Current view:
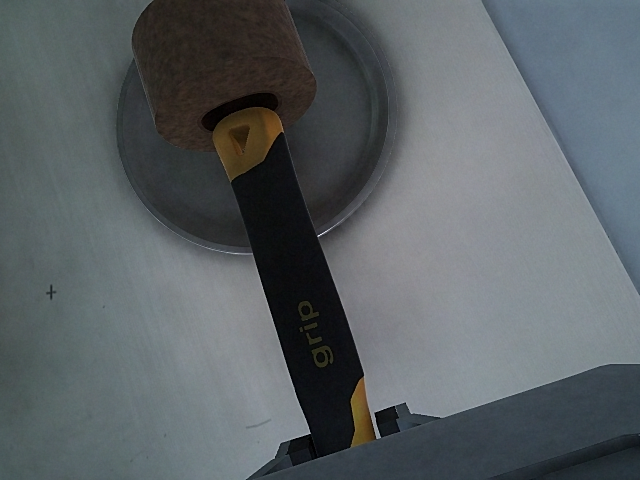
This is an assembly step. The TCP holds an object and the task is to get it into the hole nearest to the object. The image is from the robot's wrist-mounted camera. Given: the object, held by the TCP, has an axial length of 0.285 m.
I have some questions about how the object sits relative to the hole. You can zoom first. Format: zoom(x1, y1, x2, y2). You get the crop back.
zoom(60, 0, 430, 370)
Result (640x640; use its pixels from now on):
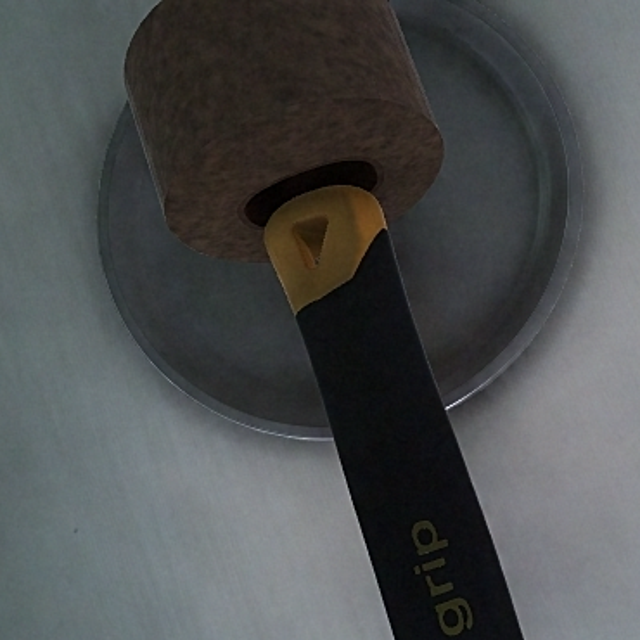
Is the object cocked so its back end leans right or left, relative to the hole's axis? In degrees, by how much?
Left, 1 deg
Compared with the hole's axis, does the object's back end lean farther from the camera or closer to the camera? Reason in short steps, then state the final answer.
Leading end at (316, 205)
50 mm back along its center line: (362, 351)
If it were straight, that would be at (368, 356)
The difference has a component of 5.1 px closer to the camera
At about 0.88 px/mm, that's 5.1 / 0.88 = 5.8 mm
Its back end leans asin(5.8 / 50) = 7° that way, so its leading end points farther from the camera
Answer: Closer
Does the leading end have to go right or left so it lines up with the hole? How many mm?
Left, 0.2 mm
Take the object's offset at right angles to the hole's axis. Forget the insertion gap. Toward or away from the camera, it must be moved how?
Toward the camera
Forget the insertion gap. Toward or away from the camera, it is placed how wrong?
Too far away from the camera
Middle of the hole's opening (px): (312, 195)
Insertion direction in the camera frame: [-0.33, -0.93, 0.13]
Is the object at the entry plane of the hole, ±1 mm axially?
Yes
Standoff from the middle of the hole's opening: 0.8 mm
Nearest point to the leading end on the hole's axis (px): (313, 198)
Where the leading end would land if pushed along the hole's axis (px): (316, 203)
